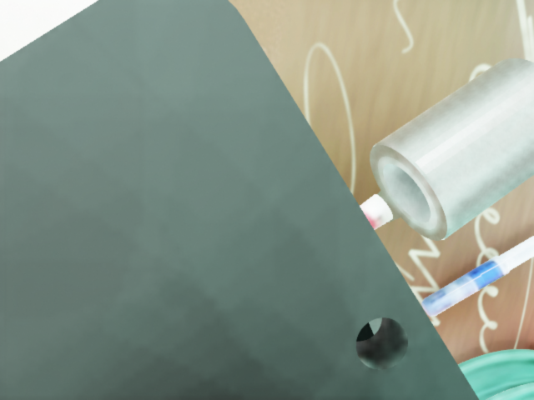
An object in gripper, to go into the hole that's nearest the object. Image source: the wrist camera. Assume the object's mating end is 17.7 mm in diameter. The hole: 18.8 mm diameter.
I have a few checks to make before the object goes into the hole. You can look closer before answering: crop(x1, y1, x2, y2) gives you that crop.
crop(350, 160, 450, 260)
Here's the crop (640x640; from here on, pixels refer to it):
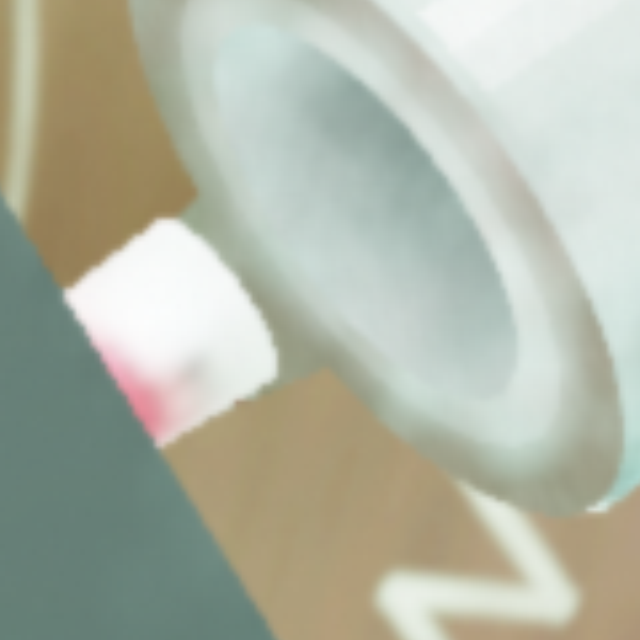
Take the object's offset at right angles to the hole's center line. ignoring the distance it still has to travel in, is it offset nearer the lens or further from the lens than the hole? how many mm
further from the lens, 4.3 mm
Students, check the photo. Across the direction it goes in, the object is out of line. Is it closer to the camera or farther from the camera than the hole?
Farther
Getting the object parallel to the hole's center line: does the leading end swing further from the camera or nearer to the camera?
Further
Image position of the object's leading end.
[215, 299]
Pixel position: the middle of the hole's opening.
[360, 213]
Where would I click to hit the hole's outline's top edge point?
[227, 33]
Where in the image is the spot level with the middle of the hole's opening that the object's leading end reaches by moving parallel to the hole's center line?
[323, 225]
